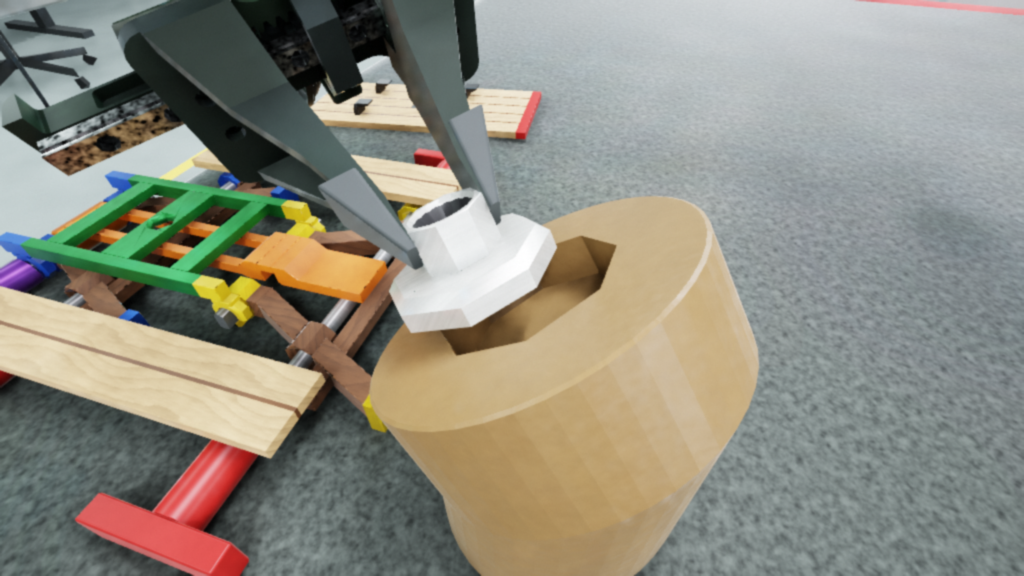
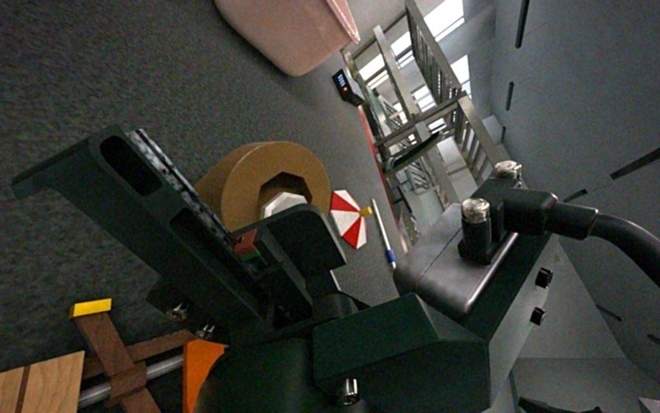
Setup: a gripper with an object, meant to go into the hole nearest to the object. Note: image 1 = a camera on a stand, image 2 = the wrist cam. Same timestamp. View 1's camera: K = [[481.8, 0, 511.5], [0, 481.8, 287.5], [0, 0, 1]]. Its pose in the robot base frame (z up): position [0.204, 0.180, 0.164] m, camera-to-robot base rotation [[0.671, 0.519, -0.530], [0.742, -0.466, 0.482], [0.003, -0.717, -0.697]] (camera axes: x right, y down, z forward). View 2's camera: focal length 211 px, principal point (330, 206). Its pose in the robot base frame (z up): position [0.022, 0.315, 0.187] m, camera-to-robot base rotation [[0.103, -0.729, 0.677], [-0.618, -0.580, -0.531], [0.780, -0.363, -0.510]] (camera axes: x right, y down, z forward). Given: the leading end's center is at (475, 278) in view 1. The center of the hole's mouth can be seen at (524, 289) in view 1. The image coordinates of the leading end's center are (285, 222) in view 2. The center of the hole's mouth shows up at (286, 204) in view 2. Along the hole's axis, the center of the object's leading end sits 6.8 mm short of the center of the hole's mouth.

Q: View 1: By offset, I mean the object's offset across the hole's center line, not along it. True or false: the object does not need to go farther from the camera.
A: True
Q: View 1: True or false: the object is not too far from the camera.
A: False
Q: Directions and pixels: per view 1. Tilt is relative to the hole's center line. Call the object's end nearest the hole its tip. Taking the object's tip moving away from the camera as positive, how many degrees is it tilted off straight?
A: 7°
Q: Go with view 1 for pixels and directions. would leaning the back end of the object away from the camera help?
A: yes
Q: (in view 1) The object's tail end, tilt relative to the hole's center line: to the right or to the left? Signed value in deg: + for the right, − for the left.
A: +5
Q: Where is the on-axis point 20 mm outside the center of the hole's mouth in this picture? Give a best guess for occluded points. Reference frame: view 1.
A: (488, 227)
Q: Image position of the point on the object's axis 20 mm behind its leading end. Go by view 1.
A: (445, 218)
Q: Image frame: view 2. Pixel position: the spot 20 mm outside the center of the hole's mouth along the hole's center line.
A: (300, 209)
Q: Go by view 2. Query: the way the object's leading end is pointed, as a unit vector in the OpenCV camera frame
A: [-0.73, -0.06, 0.68]
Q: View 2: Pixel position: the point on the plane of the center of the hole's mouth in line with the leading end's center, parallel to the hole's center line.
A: (281, 220)
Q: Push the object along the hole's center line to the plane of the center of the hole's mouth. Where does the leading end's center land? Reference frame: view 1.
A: (487, 297)
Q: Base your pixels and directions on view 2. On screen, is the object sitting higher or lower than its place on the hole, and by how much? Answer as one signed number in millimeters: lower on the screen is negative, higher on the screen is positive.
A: -13.9 mm
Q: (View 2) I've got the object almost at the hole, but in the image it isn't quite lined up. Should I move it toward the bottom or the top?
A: top
